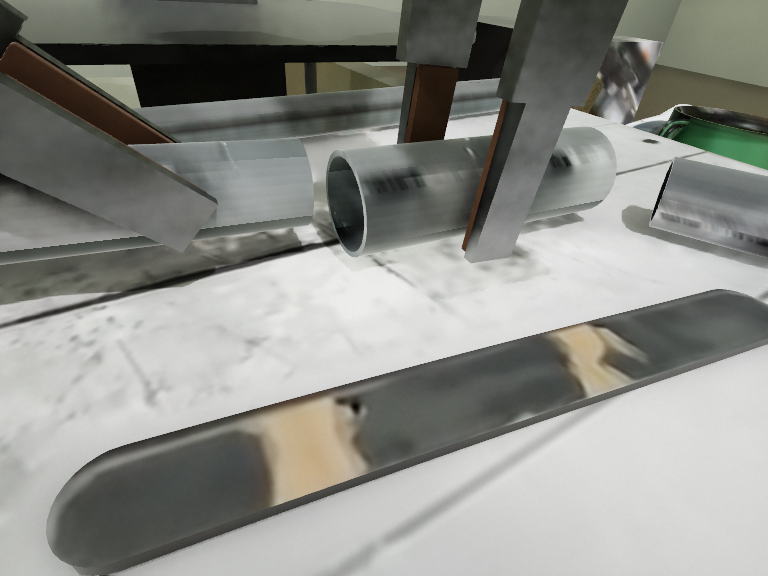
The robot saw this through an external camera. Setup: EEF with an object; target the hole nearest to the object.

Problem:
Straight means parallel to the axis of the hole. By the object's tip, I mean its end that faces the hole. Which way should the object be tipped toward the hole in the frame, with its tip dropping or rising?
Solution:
rising
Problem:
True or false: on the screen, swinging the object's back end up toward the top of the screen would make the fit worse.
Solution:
True
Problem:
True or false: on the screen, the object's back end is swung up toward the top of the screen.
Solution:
True
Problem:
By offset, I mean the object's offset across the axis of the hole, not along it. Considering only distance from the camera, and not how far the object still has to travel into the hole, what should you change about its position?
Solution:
Move it closer to the camera
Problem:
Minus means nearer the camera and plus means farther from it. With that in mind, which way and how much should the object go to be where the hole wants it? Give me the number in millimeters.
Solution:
-10 mm
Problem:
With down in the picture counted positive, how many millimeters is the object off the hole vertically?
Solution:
-9 mm
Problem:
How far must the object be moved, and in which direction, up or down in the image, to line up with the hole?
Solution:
9 mm down
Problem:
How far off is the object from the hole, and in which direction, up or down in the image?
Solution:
9 mm up
